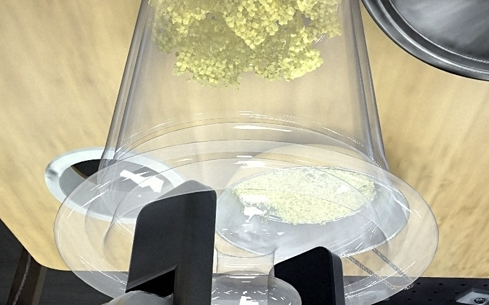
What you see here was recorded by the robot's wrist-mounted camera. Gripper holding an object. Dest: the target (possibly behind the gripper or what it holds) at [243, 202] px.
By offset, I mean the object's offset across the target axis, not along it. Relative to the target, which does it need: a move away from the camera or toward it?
away
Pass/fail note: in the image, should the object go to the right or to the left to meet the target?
To the left
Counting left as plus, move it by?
0.8 mm
